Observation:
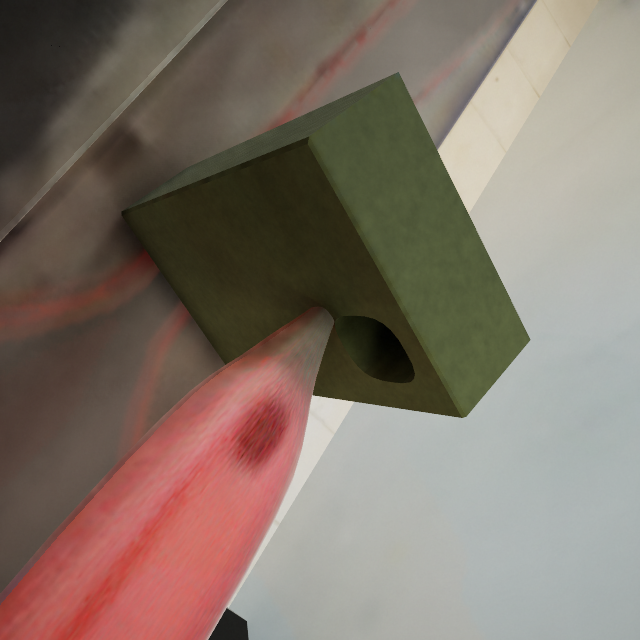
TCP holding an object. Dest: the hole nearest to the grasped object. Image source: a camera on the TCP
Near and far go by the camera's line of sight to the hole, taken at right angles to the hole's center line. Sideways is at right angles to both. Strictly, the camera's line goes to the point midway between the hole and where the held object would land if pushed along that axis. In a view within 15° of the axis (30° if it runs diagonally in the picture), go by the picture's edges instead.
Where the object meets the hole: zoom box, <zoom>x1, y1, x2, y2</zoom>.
<zoom>130, 170, 500, 540</zoom>
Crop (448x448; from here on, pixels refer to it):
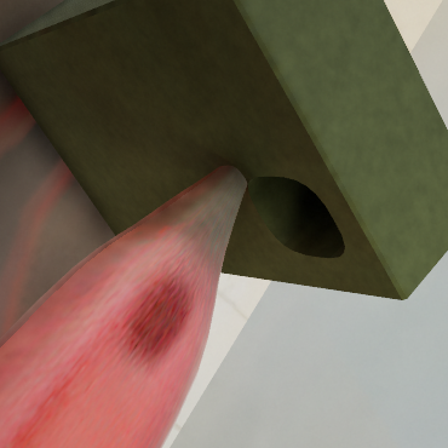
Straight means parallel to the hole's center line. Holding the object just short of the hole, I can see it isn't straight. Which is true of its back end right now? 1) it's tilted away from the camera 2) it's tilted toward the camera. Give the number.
2
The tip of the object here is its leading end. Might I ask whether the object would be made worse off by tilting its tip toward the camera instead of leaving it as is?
No
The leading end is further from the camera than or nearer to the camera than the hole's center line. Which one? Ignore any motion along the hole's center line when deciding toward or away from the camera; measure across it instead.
Further
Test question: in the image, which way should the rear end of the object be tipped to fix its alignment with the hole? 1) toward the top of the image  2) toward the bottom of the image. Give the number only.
1
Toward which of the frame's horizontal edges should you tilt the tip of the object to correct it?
Toward the bottom edge
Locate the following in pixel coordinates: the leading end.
[232, 176]
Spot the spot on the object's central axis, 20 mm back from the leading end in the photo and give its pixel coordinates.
[145, 286]
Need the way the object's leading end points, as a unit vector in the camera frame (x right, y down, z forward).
[0.51, -0.66, 0.55]
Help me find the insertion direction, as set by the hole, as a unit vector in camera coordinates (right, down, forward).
[0.65, -0.60, 0.46]
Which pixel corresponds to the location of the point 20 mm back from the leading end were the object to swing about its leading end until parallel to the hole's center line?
[124, 275]
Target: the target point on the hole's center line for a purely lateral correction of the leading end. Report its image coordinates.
[292, 219]
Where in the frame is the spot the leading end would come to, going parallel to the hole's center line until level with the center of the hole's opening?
[234, 174]
